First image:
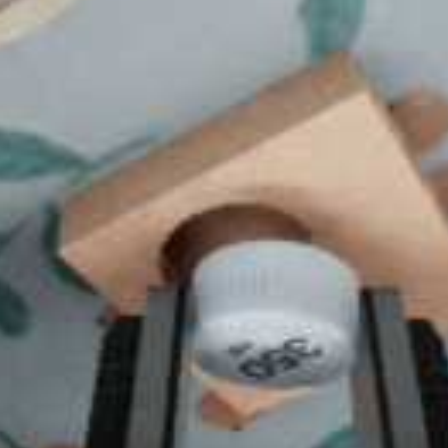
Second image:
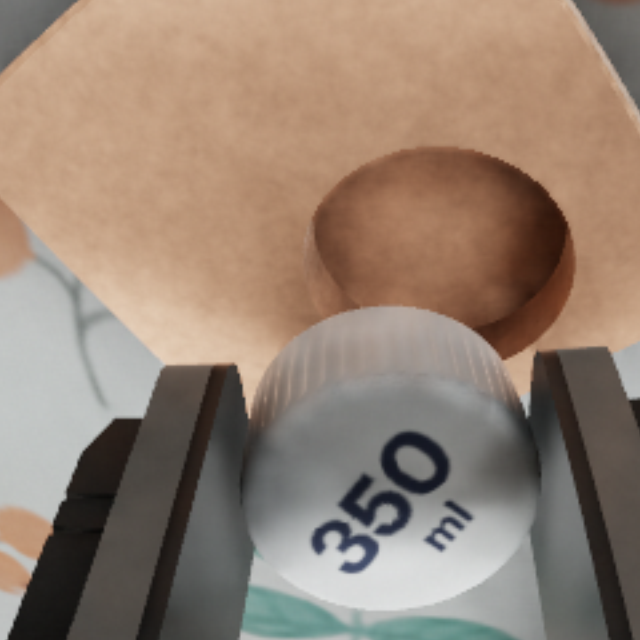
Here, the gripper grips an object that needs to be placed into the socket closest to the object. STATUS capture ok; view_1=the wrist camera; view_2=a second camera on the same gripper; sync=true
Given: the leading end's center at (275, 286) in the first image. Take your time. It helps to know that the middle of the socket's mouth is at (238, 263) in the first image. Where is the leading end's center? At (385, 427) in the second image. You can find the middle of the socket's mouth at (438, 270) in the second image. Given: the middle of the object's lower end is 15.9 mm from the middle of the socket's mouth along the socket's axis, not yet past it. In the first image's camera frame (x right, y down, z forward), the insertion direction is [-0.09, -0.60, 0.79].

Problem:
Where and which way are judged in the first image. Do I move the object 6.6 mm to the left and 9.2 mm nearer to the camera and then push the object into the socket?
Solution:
Not yet. That move goes the wrong way. Tilt the object's tail end 10° to the right and 11° nearer to the camera, pivoting on its leading end. Shift the object 6.6 mm to the left and 9.2 mm further from the camera. Then slide it straight in.
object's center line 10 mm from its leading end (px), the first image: (272, 334)
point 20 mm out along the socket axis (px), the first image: (245, 339)
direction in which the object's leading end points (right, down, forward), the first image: [0.07, -0.75, 0.65]
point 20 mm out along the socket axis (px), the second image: (433, 387)
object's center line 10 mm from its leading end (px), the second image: (390, 481)
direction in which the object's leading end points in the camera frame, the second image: [0.04, -0.38, 0.93]
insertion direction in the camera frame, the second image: [0.16, -0.57, 0.81]
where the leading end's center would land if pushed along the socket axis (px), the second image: (395, 335)
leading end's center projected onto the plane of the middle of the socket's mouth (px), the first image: (267, 226)
